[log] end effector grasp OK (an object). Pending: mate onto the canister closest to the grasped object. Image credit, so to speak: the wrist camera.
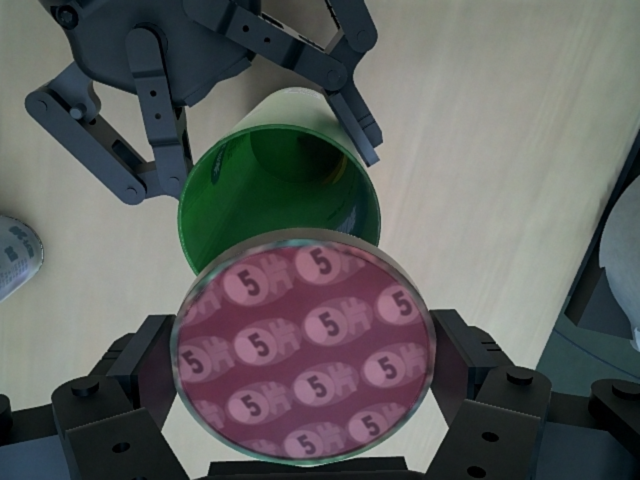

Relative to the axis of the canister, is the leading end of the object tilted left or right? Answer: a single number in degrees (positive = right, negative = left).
-1

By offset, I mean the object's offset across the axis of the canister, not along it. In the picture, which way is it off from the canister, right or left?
right

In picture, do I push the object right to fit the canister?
No

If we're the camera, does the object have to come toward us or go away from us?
toward us

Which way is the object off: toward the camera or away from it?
Away from the camera, 22 mm.

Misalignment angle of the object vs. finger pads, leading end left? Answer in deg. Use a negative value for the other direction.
0

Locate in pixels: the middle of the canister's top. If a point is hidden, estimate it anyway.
[279, 227]

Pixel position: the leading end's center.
[304, 346]

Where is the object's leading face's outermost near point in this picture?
[314, 227]

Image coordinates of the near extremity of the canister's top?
[285, 123]

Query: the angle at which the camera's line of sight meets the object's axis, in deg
33

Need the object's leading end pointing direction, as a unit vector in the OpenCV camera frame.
[-0.03, -0.37, 0.93]

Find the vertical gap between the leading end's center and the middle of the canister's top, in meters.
0.035

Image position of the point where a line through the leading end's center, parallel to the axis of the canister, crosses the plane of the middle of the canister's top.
[304, 292]

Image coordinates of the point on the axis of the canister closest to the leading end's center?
[273, 269]
